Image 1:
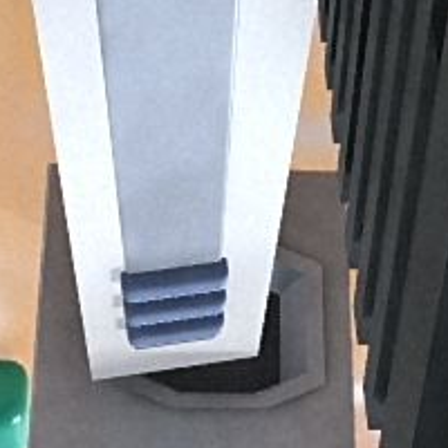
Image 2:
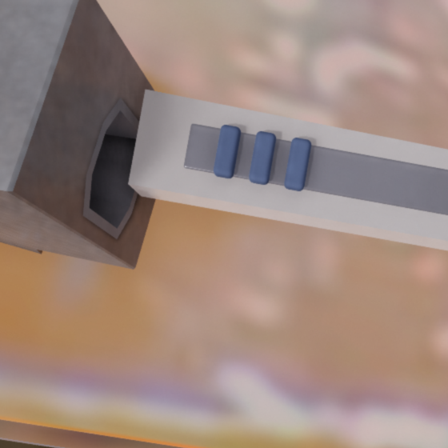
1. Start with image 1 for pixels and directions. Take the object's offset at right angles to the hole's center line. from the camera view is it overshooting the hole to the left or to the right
to the left
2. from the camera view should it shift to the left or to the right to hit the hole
to the right
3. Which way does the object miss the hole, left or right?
left
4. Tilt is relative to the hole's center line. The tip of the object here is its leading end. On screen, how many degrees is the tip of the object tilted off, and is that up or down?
12°, down
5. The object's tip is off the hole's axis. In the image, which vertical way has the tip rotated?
Down
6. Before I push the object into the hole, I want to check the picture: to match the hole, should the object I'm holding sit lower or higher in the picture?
higher
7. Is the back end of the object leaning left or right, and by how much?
Left, 4°
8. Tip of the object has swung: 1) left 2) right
2
